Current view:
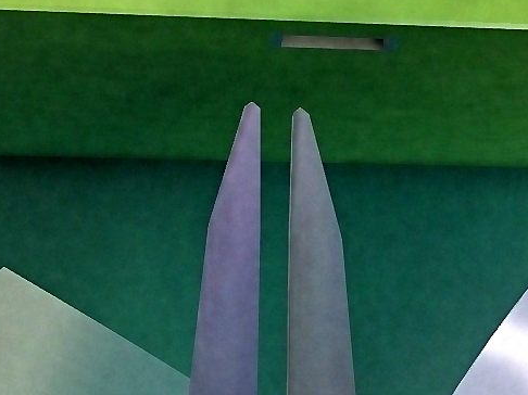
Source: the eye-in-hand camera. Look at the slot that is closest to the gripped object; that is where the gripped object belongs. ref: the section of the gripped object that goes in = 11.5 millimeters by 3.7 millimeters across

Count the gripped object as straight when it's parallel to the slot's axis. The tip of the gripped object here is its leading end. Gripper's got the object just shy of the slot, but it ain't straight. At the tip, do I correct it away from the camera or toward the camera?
Toward

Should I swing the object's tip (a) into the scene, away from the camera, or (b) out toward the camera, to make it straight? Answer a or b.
b

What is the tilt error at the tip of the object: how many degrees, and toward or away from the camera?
5° away from the camera

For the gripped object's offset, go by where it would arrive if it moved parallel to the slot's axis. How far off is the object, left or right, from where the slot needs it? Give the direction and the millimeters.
6.6 mm left

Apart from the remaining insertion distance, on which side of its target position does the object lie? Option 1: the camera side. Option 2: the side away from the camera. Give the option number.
1
